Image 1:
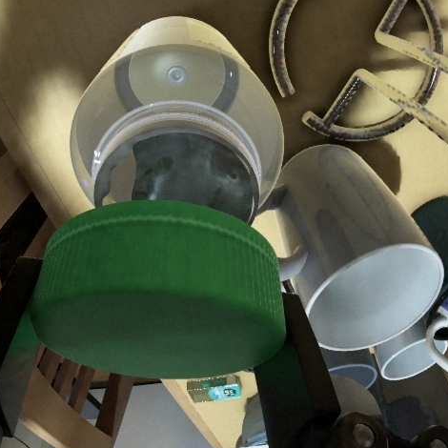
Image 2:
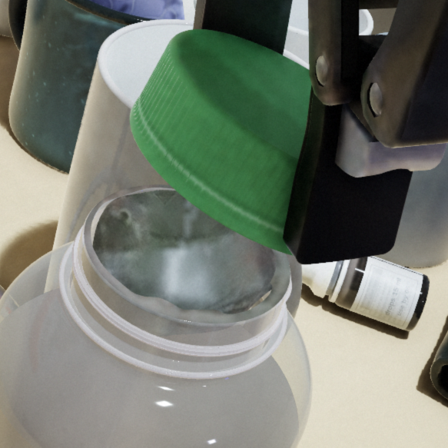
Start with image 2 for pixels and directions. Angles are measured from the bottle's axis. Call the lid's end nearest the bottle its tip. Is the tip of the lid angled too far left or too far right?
Too far left
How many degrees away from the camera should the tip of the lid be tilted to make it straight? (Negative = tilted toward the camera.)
8°
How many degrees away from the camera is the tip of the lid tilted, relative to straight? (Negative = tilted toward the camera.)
-8°
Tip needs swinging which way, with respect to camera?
Away from the camera.
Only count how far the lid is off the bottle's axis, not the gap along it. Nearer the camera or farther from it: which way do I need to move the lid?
Nearer the camera.
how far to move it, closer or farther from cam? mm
closer, 1.5 mm
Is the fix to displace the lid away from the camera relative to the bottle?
No
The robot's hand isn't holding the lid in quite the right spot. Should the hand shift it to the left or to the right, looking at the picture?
It should shift it to the left.
